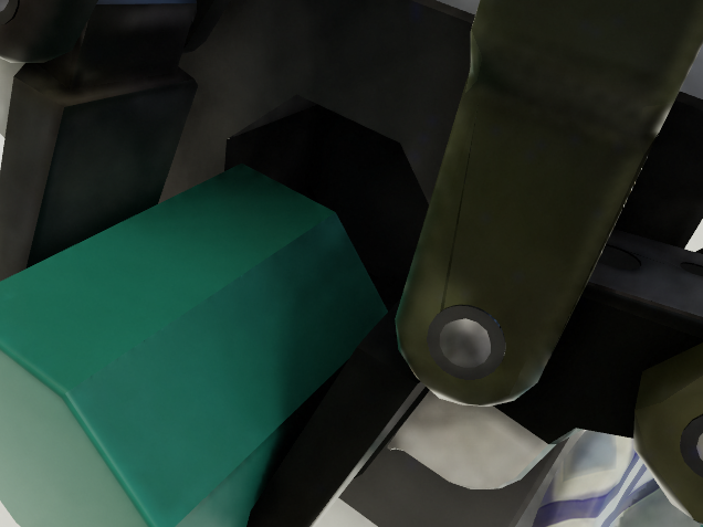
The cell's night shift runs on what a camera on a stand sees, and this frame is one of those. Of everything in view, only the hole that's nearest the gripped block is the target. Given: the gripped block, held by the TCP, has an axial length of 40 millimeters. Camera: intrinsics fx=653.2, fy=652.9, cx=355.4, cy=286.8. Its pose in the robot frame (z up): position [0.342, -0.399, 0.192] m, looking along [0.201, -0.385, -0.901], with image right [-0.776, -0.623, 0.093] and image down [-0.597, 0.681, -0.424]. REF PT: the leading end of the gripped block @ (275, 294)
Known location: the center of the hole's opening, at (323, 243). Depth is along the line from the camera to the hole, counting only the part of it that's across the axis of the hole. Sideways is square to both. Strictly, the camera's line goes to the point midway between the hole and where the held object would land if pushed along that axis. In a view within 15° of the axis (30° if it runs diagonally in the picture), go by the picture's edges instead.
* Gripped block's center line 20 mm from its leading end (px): (174, 368)
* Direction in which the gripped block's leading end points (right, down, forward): [0.55, -0.46, 0.70]
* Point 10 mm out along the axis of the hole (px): (278, 271)
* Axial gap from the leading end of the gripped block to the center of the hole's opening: 6.5 mm
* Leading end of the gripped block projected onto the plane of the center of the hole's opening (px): (303, 275)
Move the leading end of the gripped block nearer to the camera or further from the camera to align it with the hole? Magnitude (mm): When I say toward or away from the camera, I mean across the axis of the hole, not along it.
7.5 mm nearer
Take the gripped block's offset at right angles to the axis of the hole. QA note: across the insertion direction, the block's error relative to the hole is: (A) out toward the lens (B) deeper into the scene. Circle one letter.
B
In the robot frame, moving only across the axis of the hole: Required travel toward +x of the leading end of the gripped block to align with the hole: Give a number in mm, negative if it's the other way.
-0.9
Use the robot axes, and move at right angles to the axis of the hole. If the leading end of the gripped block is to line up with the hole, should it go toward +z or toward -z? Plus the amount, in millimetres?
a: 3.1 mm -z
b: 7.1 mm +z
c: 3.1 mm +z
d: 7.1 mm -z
b
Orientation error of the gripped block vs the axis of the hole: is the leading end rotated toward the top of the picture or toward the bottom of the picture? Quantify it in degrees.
2° up
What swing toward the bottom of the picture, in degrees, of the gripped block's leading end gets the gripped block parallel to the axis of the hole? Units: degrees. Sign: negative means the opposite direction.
2
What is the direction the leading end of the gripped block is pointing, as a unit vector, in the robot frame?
[-0.01, -0.92, -0.38]
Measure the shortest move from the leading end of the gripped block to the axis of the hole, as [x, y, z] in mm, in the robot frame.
[-0.9, -3.1, 7.1]
